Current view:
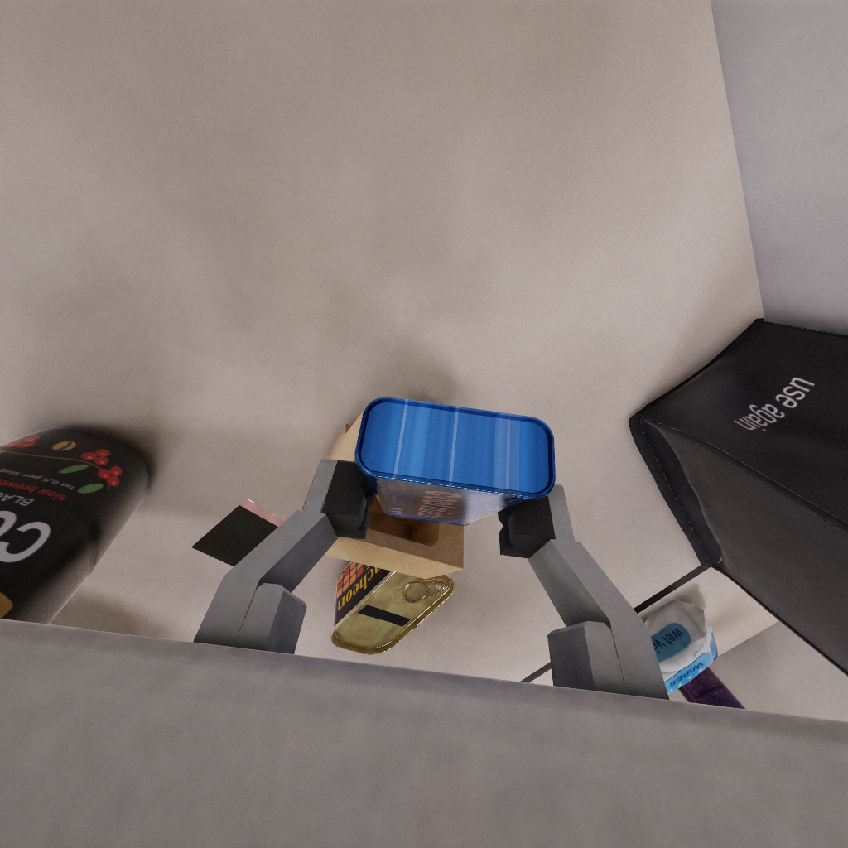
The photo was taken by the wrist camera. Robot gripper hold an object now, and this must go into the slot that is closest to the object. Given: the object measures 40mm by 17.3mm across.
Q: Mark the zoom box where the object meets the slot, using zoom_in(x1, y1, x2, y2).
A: zoom_in(270, 310, 690, 730)
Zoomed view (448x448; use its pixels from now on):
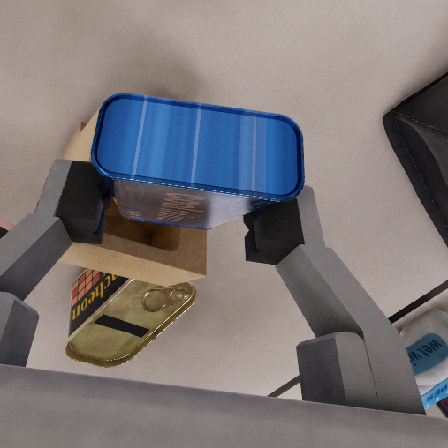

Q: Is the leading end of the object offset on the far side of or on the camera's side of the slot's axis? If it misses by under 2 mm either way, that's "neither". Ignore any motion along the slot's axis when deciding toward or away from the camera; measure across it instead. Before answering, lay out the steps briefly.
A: Leading end at [169, 203], slot at [142, 222]
Gap along the axis ≈ 22.1 mm
Pushed straight in, it lands at [142, 218]
Its miss has a component of 2.0 px away from the camera
Scale that way ≈ 1.89 px/mm
Offset = 2.0 / 1.89 = 1.1 mm
Answer: neither

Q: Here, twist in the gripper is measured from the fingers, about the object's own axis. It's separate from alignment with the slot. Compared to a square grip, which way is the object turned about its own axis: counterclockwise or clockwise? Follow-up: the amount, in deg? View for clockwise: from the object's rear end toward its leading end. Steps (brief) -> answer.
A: Across its leading end, its midline runs from [120, 196] to [217, 209]
Square in the fingers, that would run from [120, 197] to [217, 208]
So it's rolled about 1° clockwise
Answer: 1° clockwise

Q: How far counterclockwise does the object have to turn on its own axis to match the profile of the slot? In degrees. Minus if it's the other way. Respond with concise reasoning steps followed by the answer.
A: Across its leading end, its midline runs from [120, 196] to [217, 209]
Matched to the slot, that would run from [120, 194] to [217, 212]
So it's rolled about 3° counterclockwise
Answer: -3

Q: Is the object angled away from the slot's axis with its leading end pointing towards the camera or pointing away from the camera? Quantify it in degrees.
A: 31° away

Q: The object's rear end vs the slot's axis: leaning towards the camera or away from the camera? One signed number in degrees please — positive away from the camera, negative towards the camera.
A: -31

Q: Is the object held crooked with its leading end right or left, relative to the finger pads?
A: left

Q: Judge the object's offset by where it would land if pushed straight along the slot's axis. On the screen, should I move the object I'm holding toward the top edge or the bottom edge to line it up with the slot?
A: bottom

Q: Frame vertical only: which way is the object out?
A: Toward the top
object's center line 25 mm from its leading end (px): [174, 192]
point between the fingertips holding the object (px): [180, 177]
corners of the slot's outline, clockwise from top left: [105, 190], [181, 215], [179, 254], [96, 230]
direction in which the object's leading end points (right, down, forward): [-0.06, 0.37, 0.93]
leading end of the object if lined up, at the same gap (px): [169, 207]
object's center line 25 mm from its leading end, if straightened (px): [207, 181]
